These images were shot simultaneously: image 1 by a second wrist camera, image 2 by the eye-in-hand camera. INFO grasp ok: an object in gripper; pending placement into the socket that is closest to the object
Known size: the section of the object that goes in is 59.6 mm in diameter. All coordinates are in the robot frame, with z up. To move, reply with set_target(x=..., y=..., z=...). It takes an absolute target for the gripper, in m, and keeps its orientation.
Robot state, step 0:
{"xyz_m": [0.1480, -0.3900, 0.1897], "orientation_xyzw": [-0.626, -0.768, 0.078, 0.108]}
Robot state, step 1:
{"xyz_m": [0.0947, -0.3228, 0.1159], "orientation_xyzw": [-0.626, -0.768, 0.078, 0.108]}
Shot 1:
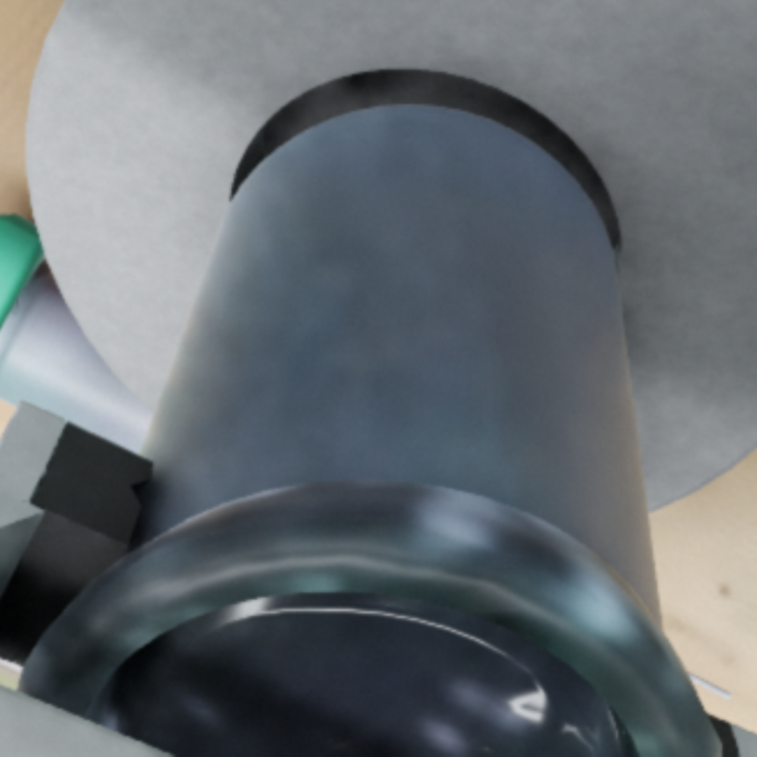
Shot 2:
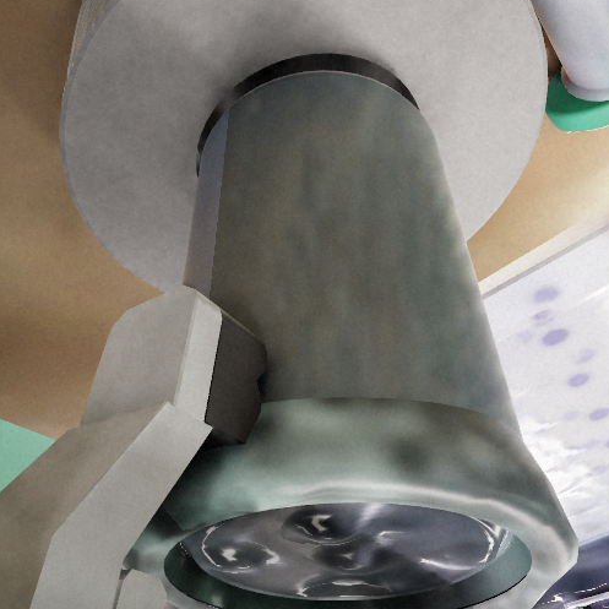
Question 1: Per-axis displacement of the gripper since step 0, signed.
[-0.0533, 0.0672, -0.0738]
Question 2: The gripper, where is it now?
[0.0947, -0.3228, 0.1159]
